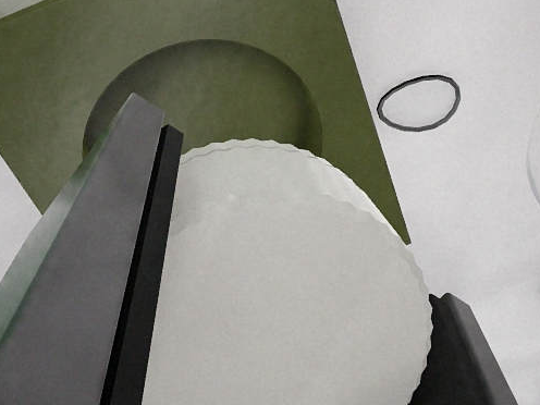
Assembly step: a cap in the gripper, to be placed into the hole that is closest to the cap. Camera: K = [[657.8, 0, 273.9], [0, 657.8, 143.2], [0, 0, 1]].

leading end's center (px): (242, 275)
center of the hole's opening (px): (207, 154)
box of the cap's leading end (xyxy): [92, 137, 379, 397]
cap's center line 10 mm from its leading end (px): (254, 316)
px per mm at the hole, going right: 5.7
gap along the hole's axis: 33.6 mm
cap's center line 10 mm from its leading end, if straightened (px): (256, 328)
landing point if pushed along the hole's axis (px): (209, 154)
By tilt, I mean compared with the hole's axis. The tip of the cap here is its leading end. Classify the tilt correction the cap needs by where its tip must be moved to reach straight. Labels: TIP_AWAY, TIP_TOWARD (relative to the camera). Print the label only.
TIP_TOWARD
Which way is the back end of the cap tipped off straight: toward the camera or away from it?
The back end is tipped toward the camera.
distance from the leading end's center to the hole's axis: 0.4 mm
